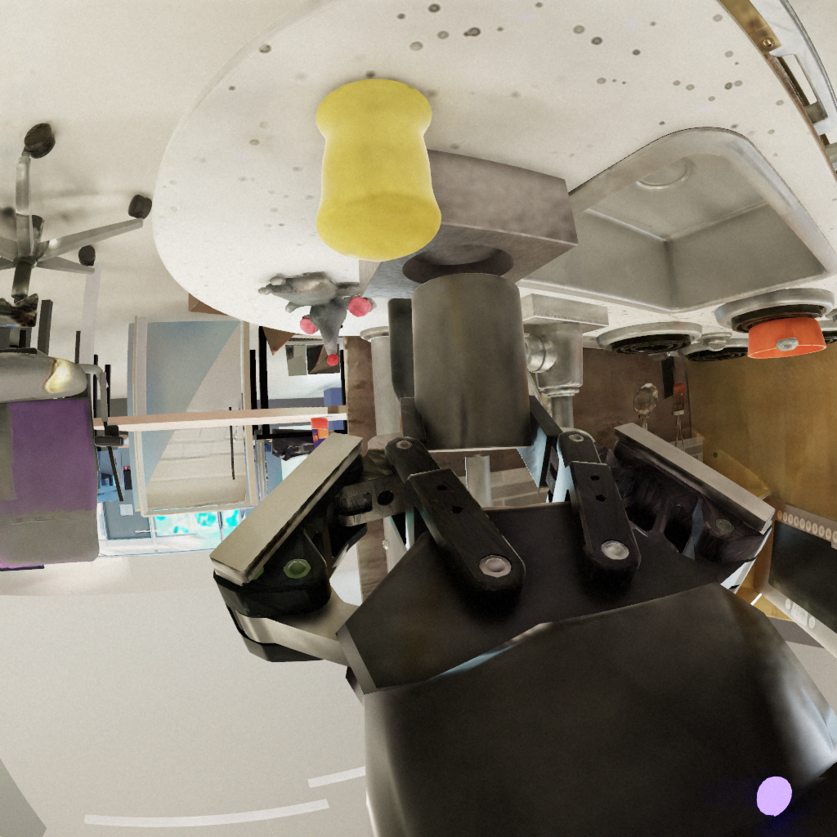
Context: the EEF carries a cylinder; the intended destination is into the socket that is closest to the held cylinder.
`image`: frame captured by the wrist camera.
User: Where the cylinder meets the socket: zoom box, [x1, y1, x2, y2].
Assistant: [360, 170, 640, 450]
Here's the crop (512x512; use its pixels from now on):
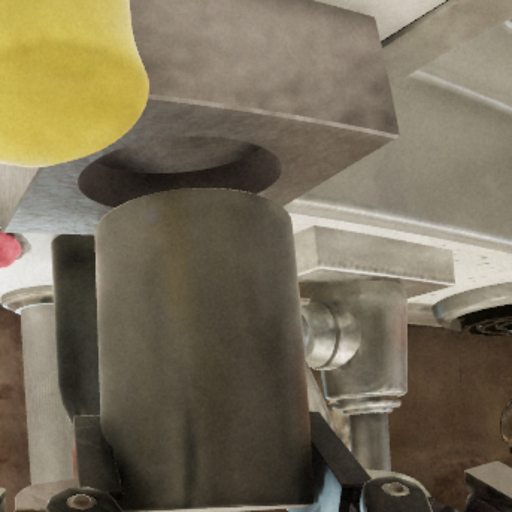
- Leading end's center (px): (193, 228)
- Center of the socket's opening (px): (180, 178)
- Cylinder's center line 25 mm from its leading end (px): (201, 337)
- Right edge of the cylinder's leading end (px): (291, 223)
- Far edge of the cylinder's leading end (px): (195, 261)
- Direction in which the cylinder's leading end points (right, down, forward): [-0.04, -0.99, 0.10]

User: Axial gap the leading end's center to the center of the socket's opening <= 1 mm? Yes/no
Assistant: No
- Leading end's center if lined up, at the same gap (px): (185, 229)
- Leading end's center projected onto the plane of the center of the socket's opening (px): (188, 177)
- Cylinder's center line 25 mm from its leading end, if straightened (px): (203, 339)

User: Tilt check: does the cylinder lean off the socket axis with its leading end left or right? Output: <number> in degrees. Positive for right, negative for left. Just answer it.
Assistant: +1

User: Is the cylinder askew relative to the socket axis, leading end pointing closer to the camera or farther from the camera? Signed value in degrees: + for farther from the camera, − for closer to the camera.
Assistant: +5

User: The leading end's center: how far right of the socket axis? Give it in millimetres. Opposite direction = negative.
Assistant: +2

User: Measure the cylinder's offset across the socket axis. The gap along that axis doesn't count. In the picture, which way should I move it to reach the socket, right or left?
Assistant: left
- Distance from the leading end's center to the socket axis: 2 mm
